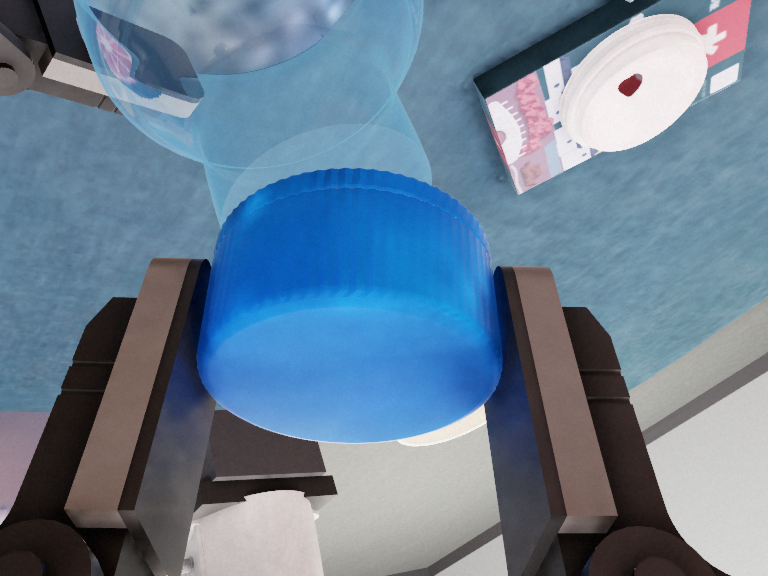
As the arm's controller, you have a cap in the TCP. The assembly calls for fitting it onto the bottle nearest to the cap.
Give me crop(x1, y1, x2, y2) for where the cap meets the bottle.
crop(140, 90, 540, 490)
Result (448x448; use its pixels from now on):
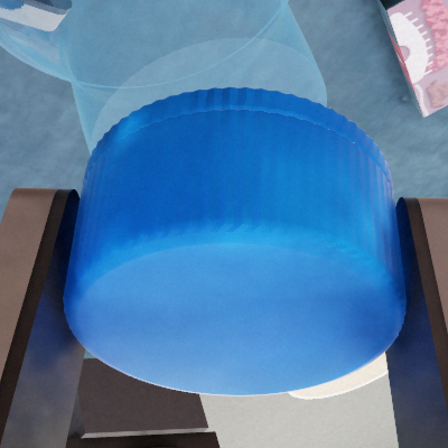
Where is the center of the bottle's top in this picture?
(213, 133)
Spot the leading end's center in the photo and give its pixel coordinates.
(239, 197)
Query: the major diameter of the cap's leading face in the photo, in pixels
308 px
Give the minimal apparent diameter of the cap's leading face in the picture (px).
192 px
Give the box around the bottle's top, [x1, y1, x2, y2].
[91, 37, 327, 209]
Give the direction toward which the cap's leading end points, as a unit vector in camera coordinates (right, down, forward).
[-0.01, -0.80, 0.59]
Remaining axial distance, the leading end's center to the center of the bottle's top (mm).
10.0 mm
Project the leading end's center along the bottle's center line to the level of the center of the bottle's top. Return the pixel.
(219, 143)
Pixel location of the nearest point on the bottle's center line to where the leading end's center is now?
(234, 188)
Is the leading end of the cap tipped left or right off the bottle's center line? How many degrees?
Right, 17°
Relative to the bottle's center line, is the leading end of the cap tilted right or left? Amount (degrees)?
Right, 17°
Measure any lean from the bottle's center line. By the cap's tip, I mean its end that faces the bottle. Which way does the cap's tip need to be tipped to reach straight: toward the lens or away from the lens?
Toward the lens, by 6°.
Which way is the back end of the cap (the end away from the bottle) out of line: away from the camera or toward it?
Toward it
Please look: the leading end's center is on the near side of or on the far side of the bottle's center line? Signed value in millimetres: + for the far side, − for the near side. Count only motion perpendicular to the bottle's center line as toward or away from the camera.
+2.4
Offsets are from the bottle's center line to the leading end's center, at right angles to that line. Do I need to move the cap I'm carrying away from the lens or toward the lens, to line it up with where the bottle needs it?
I need to move it toward the lens.
